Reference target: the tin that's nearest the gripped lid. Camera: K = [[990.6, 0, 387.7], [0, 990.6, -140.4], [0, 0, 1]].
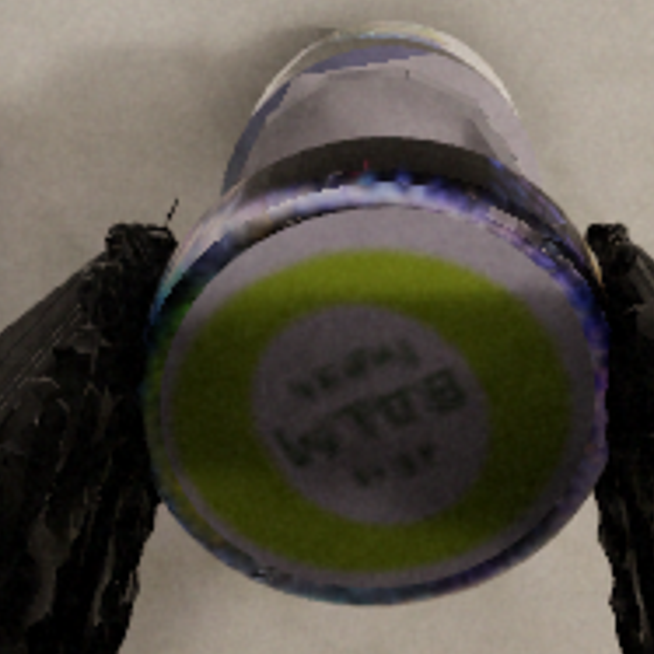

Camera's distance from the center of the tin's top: 12.2 cm

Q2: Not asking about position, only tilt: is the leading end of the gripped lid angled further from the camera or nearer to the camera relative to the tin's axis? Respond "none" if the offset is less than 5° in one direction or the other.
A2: Nearer

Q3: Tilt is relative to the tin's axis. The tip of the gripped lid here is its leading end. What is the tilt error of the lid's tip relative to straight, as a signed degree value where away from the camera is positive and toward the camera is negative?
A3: -11°
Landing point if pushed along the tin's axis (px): [380, 229]
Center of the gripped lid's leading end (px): [377, 351]
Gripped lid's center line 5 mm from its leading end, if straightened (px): [376, 381]
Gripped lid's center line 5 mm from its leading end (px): [375, 392]
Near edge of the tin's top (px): [383, 74]
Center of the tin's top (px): [379, 227]
